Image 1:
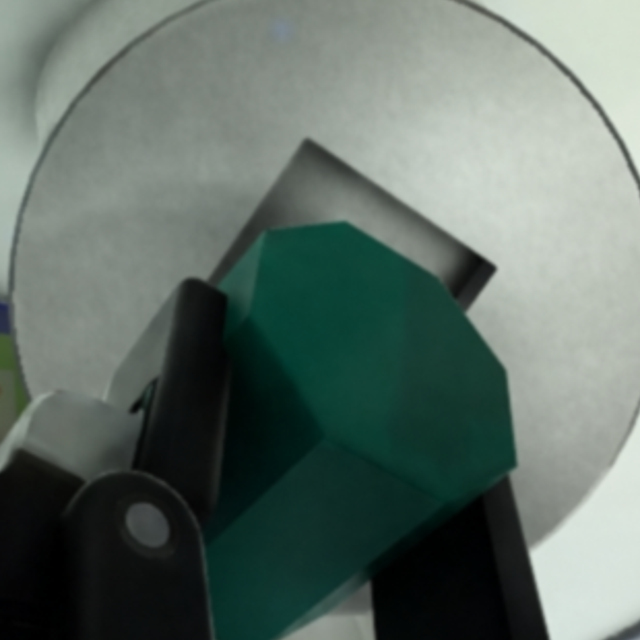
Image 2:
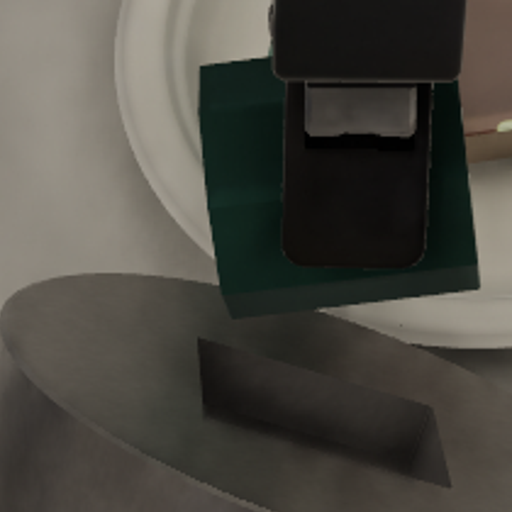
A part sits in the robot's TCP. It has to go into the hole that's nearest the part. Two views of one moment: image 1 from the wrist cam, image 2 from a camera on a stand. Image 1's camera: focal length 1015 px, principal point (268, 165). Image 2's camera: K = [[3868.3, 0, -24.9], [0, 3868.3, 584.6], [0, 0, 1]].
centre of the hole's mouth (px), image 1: (331, 303)
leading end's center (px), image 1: (309, 333)
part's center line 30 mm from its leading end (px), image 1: (289, 502)
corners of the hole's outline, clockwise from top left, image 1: (306, 136), (498, 267), (355, 466), (166, 339)
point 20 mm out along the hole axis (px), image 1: (334, 333)
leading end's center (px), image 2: (354, 280)
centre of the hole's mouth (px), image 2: (321, 411)
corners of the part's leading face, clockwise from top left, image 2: (230, 266), (475, 236), (482, 294), (230, 324)
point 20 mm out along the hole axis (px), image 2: (361, 300)
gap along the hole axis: 22.0 mm
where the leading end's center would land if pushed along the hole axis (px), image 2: (310, 401)
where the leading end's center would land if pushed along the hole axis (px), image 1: (309, 301)
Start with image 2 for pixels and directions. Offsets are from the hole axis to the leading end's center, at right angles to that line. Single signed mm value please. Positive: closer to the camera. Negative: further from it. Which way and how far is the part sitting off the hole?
-2.9
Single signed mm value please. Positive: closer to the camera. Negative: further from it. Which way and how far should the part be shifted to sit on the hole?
2.9
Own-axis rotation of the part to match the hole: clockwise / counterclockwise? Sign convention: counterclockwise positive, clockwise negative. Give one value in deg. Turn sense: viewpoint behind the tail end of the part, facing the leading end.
1.0
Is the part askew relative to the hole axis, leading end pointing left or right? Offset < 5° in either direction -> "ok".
right
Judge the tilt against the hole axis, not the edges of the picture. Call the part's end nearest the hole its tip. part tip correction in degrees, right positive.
-23.4
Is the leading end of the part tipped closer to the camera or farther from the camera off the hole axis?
farther
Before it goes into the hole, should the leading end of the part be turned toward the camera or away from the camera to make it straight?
toward
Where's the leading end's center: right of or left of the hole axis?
left
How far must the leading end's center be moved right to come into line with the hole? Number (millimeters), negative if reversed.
2.2
